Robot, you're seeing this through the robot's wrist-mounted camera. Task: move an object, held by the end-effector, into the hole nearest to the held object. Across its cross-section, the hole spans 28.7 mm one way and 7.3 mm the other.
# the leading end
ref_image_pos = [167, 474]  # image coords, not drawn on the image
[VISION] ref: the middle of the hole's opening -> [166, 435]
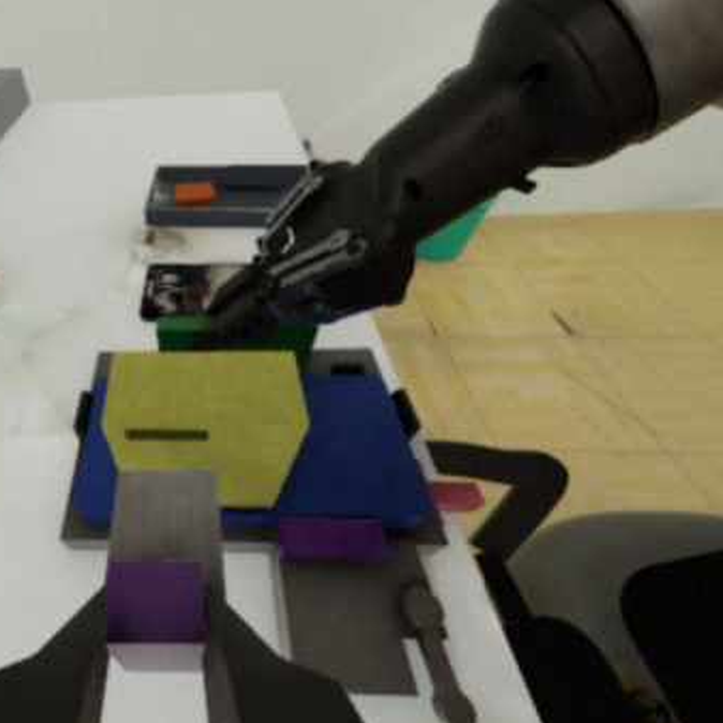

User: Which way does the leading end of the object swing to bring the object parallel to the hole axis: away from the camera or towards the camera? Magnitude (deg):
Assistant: 6° towards

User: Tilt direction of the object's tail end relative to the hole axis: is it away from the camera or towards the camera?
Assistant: Towards

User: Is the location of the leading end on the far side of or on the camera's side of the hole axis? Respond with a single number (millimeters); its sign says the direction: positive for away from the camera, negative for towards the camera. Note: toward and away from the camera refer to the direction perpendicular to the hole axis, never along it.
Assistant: -14

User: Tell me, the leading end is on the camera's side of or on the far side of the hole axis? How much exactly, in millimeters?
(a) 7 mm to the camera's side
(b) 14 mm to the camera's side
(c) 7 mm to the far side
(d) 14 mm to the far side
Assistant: b

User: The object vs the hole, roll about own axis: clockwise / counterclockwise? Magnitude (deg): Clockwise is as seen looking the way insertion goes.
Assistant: 0°

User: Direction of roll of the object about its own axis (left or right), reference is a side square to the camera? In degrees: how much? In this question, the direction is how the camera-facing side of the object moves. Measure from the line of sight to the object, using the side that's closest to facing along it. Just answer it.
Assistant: 4° left

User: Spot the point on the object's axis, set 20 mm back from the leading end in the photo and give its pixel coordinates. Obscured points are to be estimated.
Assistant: [165, 547]

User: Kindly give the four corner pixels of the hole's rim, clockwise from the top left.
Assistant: [123, 429], [208, 430], [208, 440], [126, 440]

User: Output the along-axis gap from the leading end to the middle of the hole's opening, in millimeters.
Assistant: 20

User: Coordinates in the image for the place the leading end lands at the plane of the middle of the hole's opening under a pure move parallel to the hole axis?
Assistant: [170, 413]
